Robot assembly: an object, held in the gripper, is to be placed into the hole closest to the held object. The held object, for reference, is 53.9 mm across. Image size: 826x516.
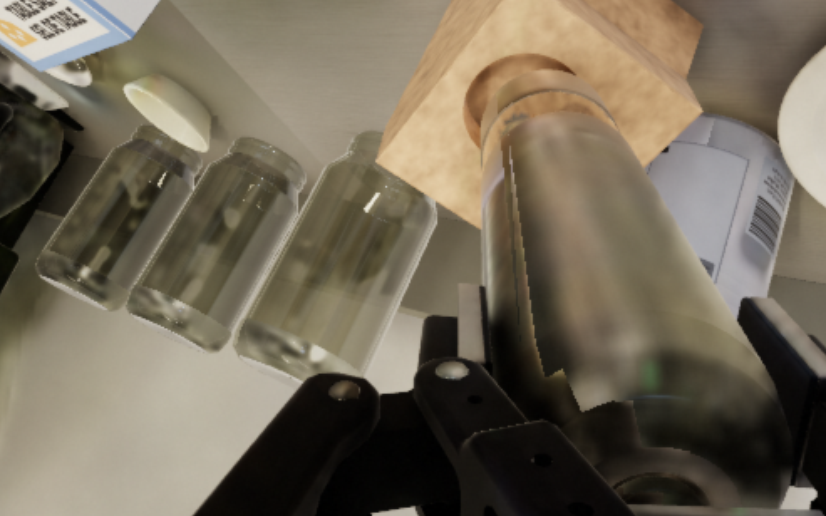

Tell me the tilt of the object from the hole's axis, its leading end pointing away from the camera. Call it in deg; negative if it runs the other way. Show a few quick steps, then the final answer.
If it were straight, the object would be seen about 27° from end-on
It's seen about 18° from end-on
Its back end leans 27 - 18 = 9° nearer to the camera, so its leading end points further from the camera
Answer: +9
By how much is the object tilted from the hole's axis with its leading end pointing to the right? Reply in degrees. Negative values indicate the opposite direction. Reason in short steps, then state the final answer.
Leading end at [544, 131]
50 mm back along its center line: [555, 172]
If it were straight, that would be at [550, 193]
The difference has a component of 6.4 px to the right
At about 2.79 px/mm, that's 6.4 / 2.79 = 2.3 mm
Its back end leans asin(2.3 / 50) = 3° that way, so its leading end points to the left
Answer: -3
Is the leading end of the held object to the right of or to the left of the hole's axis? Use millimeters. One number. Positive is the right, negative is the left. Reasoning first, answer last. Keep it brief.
Leading end at [544, 131], hole at [524, 112]
Gap along the axis ≈ 27.3 mm
Pushed straight in, it lands at [541, 103]
Its miss has a component of 16.8 px to the right
Scale that way ≈ 2.21 px/mm
Offset = 16.8 / 2.21 = 7.6 mm
Answer: +7.6
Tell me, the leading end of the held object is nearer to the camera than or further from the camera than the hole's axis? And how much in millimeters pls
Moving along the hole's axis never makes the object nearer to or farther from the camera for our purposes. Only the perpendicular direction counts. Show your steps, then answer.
Leading end at [544, 131], hole at [524, 112]
Gap along the axis ≈ 27.3 mm
Pushed straight in, it lands at [541, 103]
Its miss has a component of 6.4 px nearer to the camera
Scale that way ≈ 1.99 px/mm
Offset = 6.4 / 1.99 = 3.2 mm
Answer: nearer, 3.2 mm
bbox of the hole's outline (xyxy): [463, 53, 587, 165]
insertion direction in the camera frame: [0.09, -0.52, 0.85]
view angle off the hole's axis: 26°
